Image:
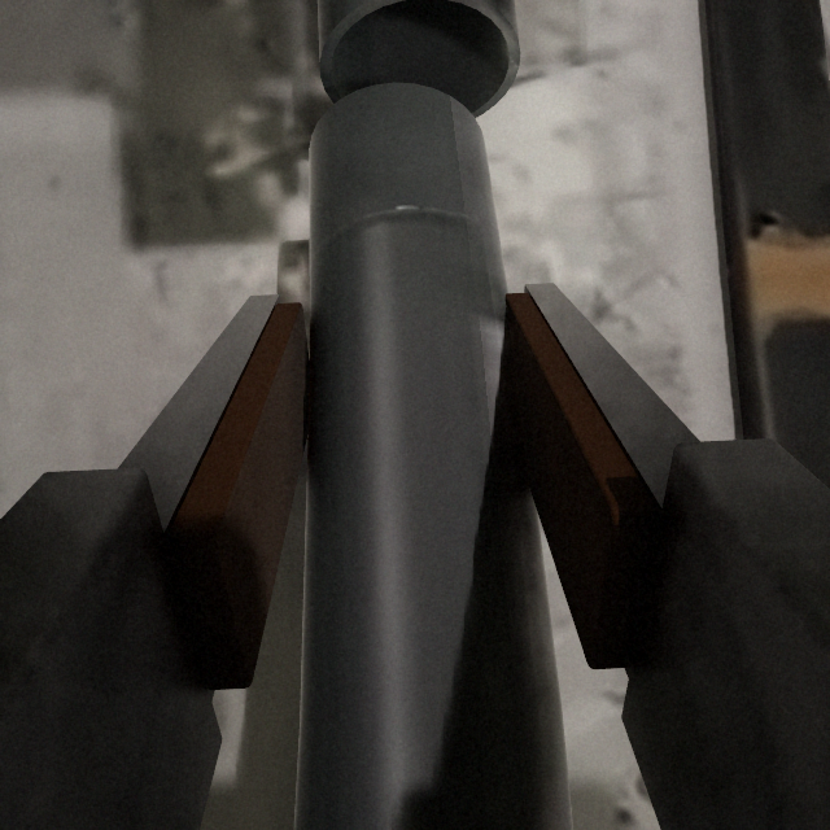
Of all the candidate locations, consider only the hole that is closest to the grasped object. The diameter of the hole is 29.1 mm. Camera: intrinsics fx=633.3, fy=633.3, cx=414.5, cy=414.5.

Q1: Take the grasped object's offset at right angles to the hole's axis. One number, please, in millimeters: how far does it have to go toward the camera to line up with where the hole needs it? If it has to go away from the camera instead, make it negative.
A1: -4.4 mm
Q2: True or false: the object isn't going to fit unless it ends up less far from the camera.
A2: False
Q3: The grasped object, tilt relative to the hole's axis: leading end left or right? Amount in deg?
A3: 1° right
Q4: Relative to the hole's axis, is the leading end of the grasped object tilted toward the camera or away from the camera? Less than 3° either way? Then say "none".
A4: Away
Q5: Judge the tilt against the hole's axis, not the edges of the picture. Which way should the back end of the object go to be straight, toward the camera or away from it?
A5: Away from the camera, by 14°.
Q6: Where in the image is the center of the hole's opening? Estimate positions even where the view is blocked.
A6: (419, 69)
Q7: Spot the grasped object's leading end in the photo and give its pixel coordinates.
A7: (398, 159)
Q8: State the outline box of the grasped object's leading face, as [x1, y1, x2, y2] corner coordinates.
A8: [309, 81, 485, 220]
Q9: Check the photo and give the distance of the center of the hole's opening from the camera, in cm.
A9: 11.9 cm
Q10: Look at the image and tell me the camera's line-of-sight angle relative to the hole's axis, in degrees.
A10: 51
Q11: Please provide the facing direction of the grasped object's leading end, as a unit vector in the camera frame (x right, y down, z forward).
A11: [-0.04, -0.91, 0.40]
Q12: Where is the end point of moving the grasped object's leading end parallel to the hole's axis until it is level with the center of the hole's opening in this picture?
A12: (391, 52)
